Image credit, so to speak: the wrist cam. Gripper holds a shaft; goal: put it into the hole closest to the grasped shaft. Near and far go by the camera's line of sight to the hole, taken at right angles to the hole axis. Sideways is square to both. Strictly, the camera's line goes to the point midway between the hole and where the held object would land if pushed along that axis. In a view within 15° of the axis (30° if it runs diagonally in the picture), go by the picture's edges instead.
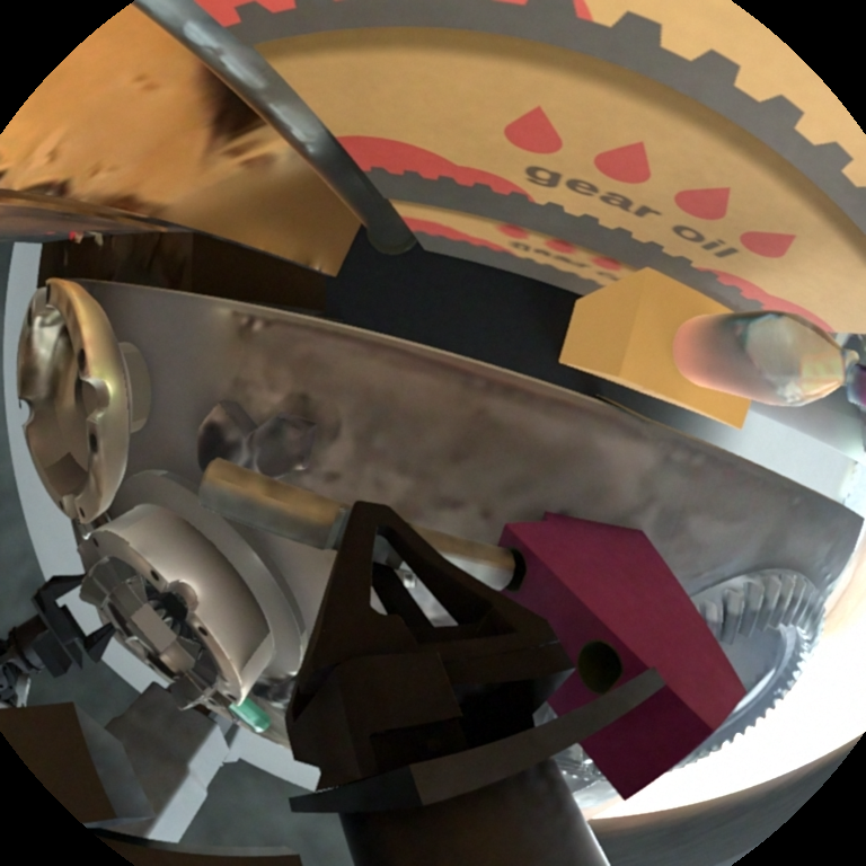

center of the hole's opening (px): [512, 569]
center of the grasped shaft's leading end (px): [503, 570]
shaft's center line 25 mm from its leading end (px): [455, 559]
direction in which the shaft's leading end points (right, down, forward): [0.89, 0.34, 0.30]
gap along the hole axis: 4 mm
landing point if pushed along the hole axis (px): [509, 569]
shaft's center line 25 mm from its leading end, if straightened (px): [454, 574]

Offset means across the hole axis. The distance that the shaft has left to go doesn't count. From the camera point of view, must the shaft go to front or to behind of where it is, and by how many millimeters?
To front, 2 mm

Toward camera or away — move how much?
2 mm toward the camera.

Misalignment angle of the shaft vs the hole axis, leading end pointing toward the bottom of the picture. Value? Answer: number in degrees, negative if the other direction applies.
15

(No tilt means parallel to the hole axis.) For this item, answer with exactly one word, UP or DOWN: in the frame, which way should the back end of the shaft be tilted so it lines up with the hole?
DOWN
